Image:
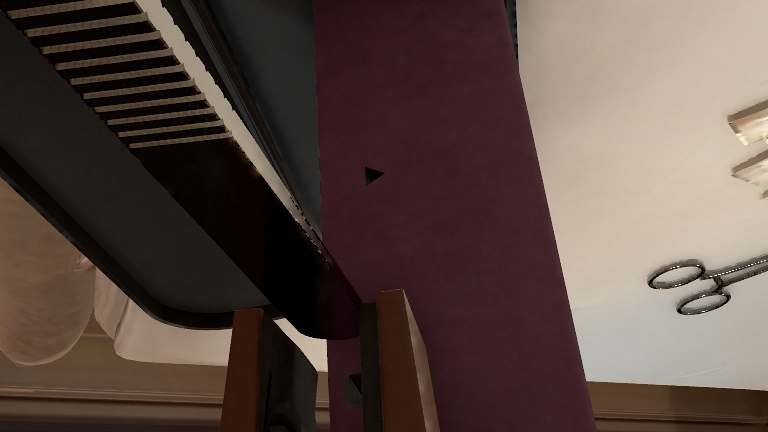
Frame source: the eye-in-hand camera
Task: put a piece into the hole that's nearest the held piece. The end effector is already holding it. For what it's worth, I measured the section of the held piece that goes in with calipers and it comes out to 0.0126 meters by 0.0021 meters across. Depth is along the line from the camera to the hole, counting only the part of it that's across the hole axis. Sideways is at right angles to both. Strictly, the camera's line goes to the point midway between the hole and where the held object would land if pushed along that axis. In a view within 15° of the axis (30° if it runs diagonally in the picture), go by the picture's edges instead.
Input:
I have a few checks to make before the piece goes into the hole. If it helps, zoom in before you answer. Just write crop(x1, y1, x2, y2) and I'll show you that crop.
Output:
crop(270, 172, 530, 432)
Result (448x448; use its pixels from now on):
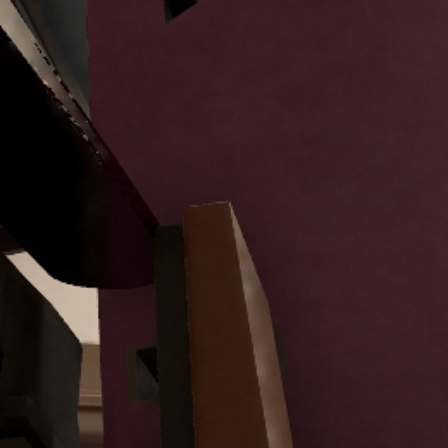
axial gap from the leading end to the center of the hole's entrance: 32 mm
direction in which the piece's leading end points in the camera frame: [0.17, 0.41, 0.90]
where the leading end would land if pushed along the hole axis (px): x=186, y=378

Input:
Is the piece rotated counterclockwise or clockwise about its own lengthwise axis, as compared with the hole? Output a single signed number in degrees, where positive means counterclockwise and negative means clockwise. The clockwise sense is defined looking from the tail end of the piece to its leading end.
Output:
-4

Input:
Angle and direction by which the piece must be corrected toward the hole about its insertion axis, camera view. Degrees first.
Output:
4° counterclockwise
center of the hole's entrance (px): x=205, y=365
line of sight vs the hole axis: 21 degrees
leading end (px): x=125, y=278

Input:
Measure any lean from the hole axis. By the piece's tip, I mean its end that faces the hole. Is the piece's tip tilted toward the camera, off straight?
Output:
No.

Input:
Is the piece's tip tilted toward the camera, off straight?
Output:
No.
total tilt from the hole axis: 6 degrees
